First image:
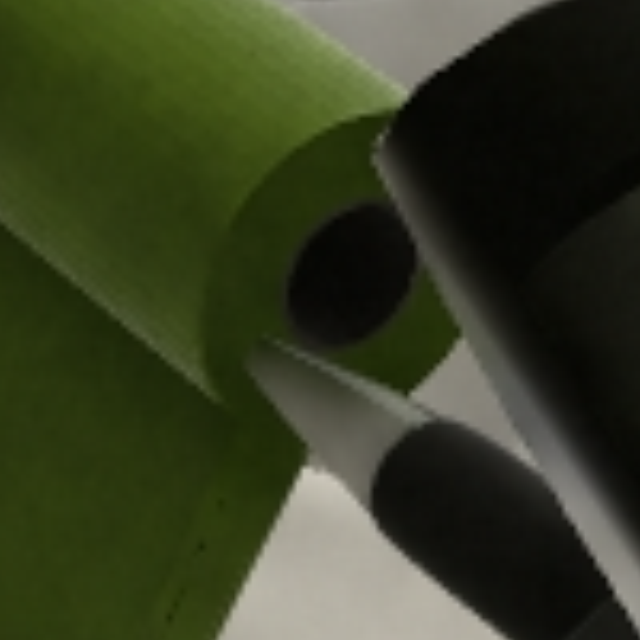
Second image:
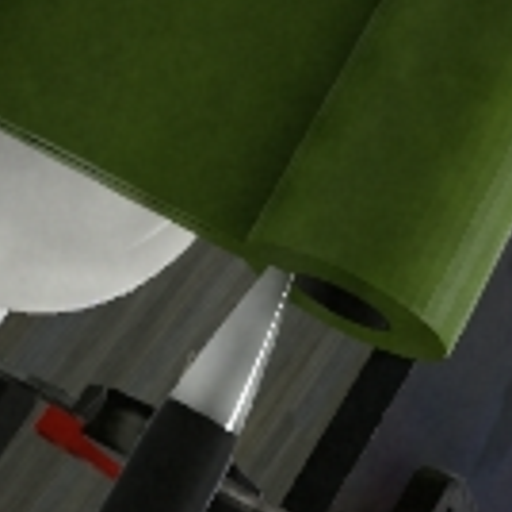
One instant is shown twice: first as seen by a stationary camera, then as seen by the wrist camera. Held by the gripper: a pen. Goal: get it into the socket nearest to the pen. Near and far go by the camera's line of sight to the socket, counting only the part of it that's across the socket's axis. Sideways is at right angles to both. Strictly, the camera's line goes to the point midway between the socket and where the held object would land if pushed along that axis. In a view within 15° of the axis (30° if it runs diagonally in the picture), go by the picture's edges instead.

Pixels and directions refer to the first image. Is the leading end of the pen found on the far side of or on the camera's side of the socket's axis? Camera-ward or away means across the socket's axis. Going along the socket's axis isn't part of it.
Camera's side
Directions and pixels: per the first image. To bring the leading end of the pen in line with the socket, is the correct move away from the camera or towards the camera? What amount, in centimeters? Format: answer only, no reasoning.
Away, 0.40 cm
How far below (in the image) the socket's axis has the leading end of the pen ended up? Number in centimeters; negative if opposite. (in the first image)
0.88
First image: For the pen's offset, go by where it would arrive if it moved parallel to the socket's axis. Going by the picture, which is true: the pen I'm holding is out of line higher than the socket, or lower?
lower
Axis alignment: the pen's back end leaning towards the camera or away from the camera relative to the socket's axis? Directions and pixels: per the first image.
Away
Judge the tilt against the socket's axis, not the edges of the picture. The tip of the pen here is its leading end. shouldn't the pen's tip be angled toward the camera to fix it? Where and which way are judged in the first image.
no
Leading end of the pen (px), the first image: (263, 354)
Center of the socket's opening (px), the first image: (353, 275)
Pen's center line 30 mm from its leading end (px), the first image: (519, 551)
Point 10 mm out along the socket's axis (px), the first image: (429, 333)
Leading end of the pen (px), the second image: (282, 273)
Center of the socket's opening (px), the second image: (341, 303)
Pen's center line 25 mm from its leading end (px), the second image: (177, 463)
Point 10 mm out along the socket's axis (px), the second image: (302, 375)
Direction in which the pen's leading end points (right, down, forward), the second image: [0.50, -0.86, 0.13]
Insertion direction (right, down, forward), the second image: [0.50, -0.84, 0.20]
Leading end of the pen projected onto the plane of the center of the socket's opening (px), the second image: (288, 260)
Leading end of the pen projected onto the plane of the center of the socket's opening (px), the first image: (251, 344)
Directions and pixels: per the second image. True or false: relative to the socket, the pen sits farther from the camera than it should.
False
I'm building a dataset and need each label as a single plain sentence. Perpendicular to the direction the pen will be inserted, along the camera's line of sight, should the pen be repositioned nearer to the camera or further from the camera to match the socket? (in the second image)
It should be repositioned further from the camera.
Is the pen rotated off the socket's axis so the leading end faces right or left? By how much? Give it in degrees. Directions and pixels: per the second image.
0 degrees
